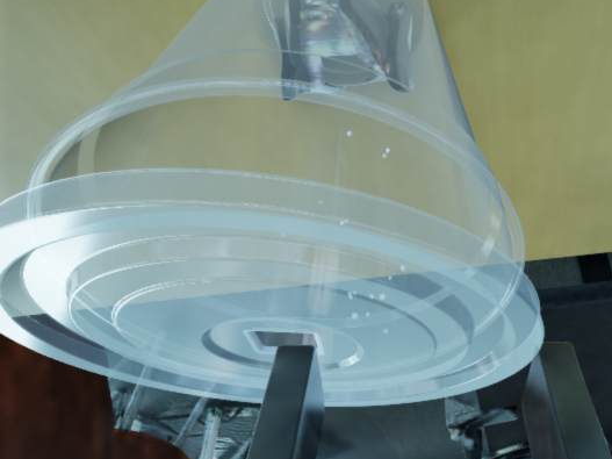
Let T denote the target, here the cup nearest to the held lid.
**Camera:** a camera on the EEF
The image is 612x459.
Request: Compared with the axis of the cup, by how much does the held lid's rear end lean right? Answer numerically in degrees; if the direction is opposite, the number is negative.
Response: 0

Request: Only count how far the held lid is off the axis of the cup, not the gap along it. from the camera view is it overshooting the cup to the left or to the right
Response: to the left

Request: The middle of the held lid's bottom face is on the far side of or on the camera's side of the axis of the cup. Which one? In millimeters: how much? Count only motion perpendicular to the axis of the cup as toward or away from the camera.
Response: 0 mm

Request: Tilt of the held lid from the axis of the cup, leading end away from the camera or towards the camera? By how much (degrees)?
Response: 9 deg towards

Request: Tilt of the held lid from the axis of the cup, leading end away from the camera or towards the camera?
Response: Towards

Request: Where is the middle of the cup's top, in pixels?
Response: x=298, y=282

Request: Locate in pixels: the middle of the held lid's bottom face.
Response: x=289, y=324

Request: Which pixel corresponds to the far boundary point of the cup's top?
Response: x=283, y=378

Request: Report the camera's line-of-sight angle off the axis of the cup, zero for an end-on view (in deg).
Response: 56

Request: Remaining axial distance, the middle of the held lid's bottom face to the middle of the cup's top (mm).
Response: 10 mm

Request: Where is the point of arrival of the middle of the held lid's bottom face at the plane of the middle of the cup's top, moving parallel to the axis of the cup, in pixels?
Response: x=295, y=283
